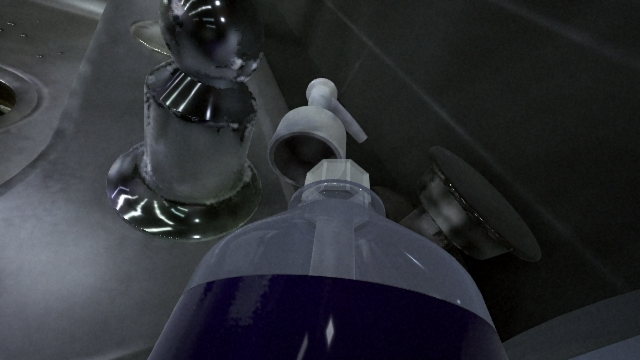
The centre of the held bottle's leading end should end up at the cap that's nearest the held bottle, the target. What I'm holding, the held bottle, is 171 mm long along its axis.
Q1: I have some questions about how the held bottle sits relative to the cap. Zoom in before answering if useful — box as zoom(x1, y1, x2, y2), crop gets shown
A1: zoom(220, 80, 500, 360)
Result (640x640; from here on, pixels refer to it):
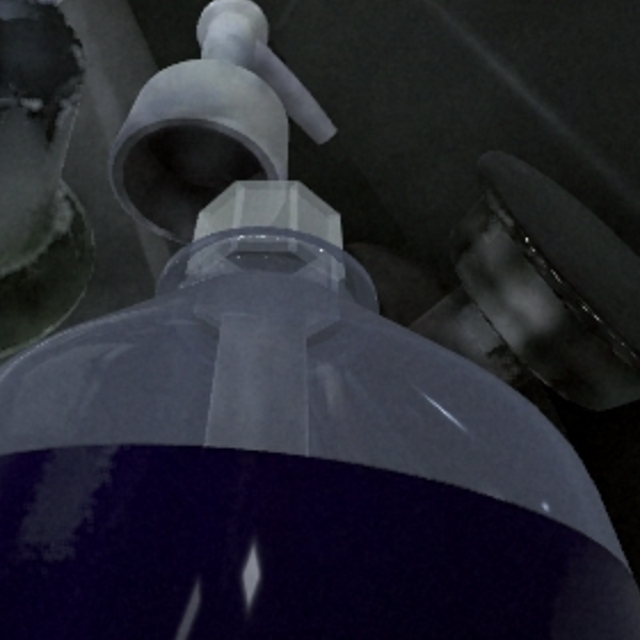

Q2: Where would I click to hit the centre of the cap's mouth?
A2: x=195, y=188

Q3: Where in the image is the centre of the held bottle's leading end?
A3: x=268, y=235

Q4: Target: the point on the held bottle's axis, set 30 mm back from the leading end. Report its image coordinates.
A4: x=253, y=477

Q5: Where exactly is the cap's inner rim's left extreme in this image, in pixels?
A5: x=121, y=175

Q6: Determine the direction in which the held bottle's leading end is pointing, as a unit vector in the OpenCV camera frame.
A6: [0.10, -0.67, 0.74]

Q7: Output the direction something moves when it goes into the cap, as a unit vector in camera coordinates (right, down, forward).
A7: [0.12, -0.70, 0.70]

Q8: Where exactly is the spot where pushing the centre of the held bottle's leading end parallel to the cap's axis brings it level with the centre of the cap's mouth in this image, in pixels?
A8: x=271, y=204

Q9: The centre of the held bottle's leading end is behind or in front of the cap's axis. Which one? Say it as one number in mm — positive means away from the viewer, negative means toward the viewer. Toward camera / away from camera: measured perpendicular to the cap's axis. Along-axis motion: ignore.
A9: 1

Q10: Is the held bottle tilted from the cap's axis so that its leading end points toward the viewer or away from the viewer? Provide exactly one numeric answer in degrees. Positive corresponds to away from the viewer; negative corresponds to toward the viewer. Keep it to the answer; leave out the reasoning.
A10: 3

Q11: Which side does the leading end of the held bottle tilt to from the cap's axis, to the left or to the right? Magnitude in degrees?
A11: left, 1°
